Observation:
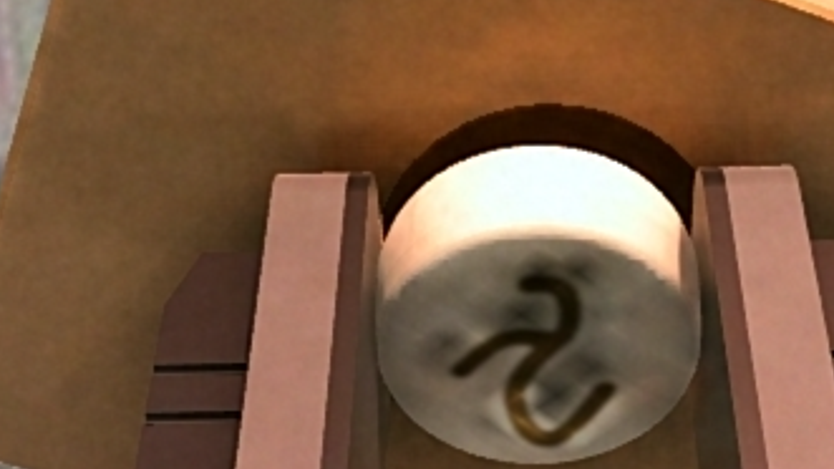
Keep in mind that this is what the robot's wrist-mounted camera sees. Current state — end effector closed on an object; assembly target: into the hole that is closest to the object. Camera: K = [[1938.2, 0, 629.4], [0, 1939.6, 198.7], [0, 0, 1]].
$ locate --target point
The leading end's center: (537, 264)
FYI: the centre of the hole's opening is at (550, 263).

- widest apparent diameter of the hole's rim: 351 px
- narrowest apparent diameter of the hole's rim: 305 px
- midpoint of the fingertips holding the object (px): (539, 326)
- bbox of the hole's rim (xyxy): [374, 104, 725, 410]
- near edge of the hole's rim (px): (553, 104)
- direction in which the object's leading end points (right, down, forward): [-0.05, -0.61, 0.79]
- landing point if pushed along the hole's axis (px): (538, 246)

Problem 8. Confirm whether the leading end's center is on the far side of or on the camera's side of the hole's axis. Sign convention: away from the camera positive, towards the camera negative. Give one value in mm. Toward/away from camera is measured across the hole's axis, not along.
-1.5

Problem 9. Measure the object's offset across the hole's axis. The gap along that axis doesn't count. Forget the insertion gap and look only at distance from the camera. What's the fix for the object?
Move it away from the camera.

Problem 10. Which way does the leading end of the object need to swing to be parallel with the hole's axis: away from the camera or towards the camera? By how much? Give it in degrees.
10 degrees away

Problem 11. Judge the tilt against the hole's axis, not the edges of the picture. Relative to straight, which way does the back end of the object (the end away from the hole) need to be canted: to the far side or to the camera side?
Camera side
